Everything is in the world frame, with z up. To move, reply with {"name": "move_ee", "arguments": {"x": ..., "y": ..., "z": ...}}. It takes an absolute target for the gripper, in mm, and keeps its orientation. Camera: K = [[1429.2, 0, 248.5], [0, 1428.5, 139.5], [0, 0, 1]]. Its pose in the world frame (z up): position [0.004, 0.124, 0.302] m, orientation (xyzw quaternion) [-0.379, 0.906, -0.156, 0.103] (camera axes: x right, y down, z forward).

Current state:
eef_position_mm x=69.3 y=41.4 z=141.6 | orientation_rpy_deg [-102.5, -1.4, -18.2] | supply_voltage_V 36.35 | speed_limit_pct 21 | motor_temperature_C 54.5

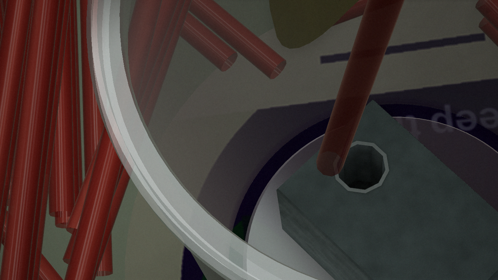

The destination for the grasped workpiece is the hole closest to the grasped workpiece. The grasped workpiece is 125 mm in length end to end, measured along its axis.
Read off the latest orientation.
[-102.5, -1.4, -18.2]

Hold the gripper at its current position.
{"name": "move_ee", "arguments": {"x": 69.3, "y": 41.4, "z": 141.6}}

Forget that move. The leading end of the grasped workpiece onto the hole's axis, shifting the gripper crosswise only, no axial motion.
{"name": "move_ee", "arguments": {"x": 64.8, "y": 36.9, "z": 141.6}}
